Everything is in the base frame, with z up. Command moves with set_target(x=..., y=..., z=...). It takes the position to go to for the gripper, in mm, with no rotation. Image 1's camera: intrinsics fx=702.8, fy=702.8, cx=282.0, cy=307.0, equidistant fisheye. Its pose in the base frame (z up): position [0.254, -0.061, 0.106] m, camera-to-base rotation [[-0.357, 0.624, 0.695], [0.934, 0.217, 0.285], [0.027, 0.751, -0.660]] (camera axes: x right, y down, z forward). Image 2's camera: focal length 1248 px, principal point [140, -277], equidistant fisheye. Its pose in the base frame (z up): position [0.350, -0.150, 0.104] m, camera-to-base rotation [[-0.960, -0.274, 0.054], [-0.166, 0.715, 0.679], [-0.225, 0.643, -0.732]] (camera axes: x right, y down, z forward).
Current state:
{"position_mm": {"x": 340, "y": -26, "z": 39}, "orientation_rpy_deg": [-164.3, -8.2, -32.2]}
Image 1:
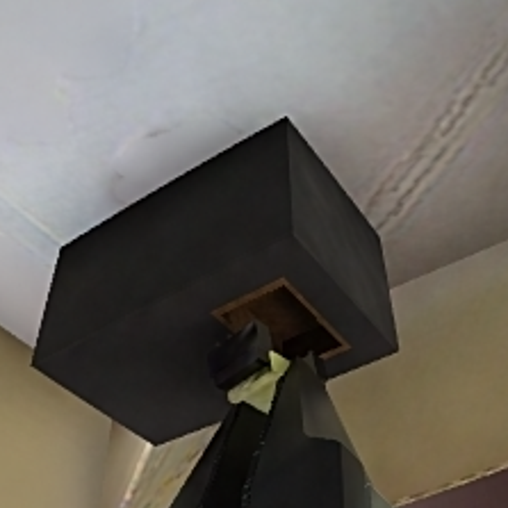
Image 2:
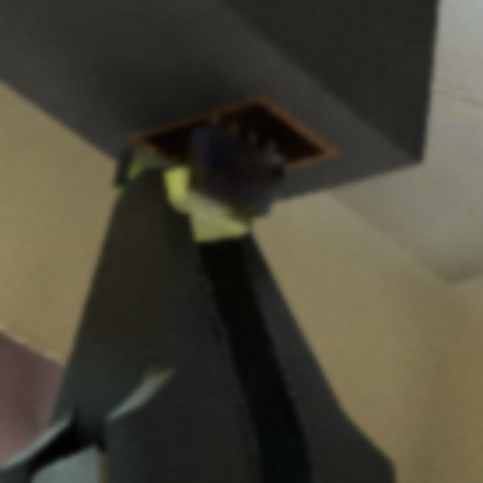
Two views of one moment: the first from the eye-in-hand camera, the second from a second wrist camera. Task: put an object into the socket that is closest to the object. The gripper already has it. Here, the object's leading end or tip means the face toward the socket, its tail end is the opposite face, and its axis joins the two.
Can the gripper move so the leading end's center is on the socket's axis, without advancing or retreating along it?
set_target(x=337, y=-24, z=39)

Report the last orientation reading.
[-164.3, -8.2, -32.2]
